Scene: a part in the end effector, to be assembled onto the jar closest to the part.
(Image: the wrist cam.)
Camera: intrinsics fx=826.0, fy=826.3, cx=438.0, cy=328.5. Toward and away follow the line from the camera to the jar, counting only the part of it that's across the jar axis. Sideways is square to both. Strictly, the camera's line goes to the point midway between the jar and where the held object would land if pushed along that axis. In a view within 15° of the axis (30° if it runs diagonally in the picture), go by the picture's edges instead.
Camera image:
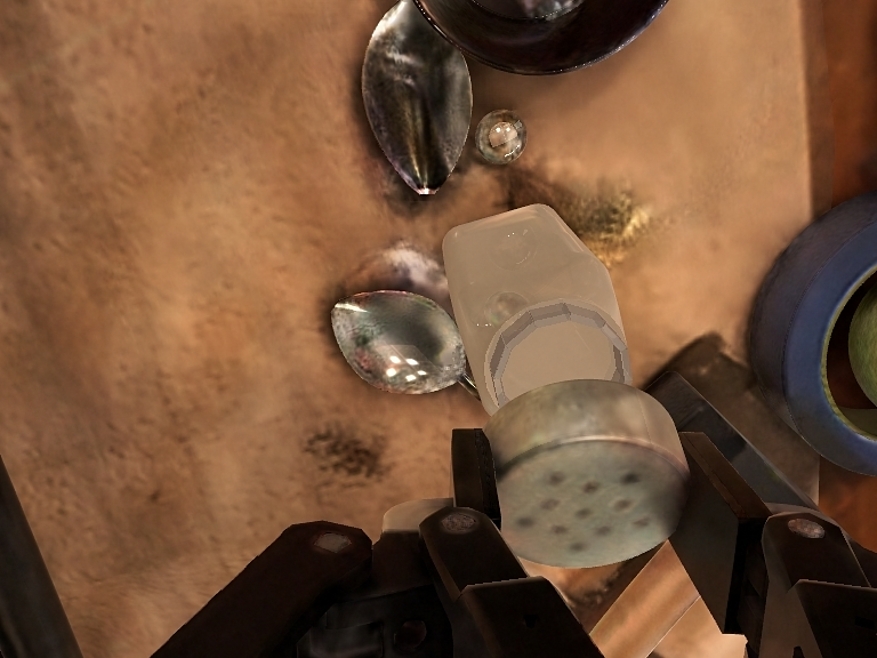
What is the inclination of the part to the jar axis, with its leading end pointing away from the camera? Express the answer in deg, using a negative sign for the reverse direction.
-16
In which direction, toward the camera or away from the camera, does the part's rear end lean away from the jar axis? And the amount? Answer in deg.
Away, 16 degrees
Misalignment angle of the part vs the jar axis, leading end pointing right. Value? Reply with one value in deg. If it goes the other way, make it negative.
10
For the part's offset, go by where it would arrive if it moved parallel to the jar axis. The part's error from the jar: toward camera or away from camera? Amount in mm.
Toward camera, 5.1 mm.
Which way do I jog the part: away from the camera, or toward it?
away
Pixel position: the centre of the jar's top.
(563, 379)
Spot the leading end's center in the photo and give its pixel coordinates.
(573, 448)
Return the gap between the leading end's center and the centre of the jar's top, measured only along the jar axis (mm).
40.4 mm
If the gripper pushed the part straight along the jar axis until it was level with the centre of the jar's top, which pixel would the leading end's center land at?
(539, 370)
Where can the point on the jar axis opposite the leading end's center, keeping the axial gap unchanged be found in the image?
(602, 458)
